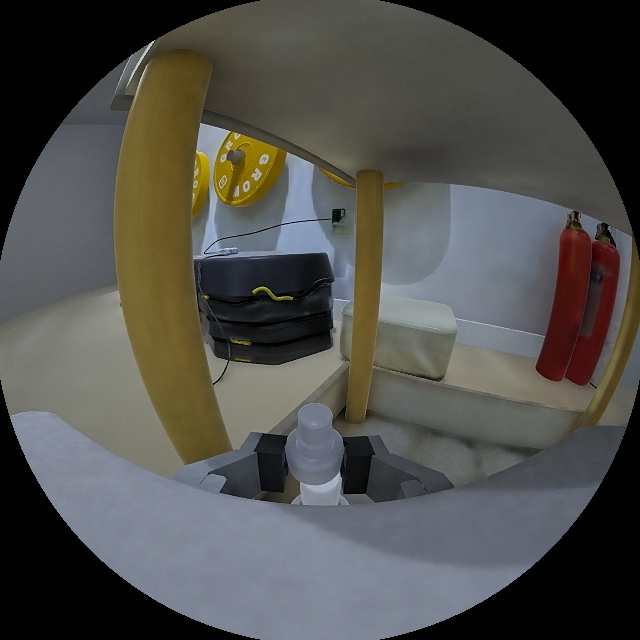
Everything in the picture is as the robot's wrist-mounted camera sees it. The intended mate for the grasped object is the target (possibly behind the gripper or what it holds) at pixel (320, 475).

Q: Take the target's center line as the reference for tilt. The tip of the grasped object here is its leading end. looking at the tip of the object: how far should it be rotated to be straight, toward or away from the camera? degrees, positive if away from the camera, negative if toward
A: -8°
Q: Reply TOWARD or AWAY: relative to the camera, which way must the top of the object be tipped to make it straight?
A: AWAY
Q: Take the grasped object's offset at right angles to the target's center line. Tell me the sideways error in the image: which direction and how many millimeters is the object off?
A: Left, 3 mm
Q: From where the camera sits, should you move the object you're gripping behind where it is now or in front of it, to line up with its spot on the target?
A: In front
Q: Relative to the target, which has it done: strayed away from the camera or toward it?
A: away
